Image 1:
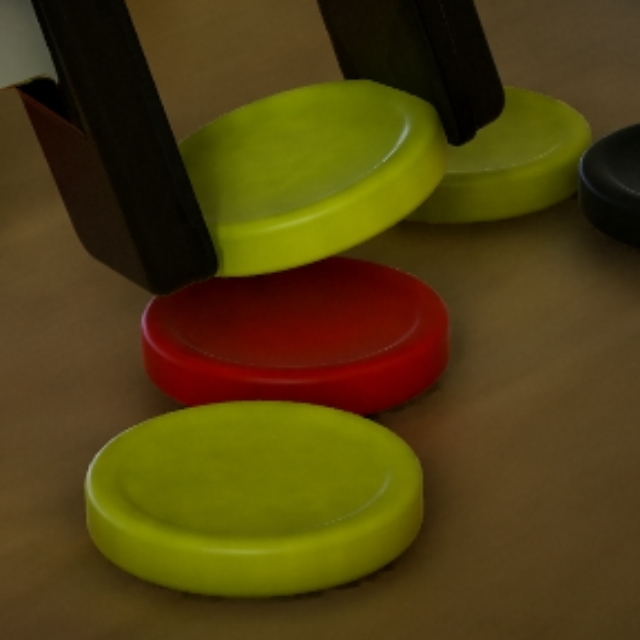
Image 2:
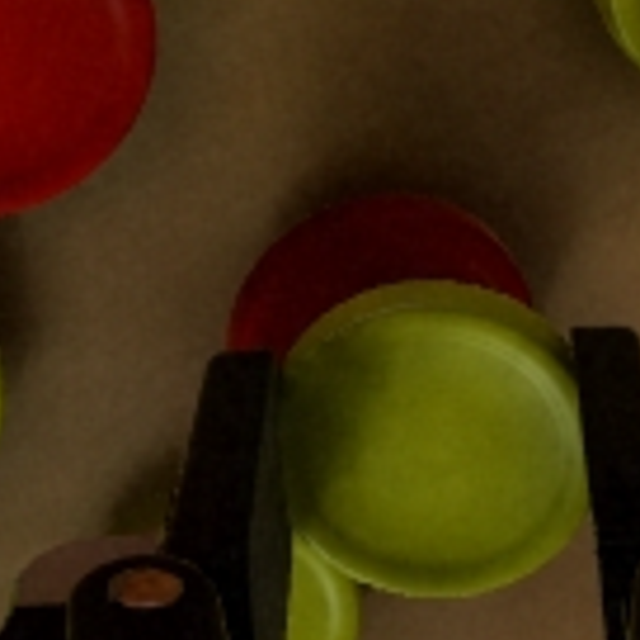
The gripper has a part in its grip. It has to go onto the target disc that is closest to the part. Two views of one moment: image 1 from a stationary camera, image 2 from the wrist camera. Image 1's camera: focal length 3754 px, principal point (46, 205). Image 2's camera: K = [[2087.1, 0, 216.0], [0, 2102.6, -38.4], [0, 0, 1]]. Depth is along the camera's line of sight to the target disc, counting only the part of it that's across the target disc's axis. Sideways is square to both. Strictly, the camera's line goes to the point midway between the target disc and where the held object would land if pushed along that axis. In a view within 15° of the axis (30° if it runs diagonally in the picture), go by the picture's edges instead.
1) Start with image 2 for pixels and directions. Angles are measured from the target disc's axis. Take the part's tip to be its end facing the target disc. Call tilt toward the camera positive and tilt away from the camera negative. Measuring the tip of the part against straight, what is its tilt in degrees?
-10°
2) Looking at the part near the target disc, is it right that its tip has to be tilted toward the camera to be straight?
Yes
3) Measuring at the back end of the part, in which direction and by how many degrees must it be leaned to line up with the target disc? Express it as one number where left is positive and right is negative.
-13°
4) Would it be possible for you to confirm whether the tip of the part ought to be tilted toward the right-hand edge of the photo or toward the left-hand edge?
It ought to be tilted toward the left-hand edge.
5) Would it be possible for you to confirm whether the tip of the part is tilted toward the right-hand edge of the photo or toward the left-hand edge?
It is tilted toward the right-hand edge.
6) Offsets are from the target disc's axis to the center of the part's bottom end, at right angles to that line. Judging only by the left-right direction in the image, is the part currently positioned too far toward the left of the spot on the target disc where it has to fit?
No
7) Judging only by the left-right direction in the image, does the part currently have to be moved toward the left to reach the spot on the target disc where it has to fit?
Yes
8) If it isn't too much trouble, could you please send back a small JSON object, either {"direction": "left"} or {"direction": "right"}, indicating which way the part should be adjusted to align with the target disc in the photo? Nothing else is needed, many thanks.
{"direction": "left"}
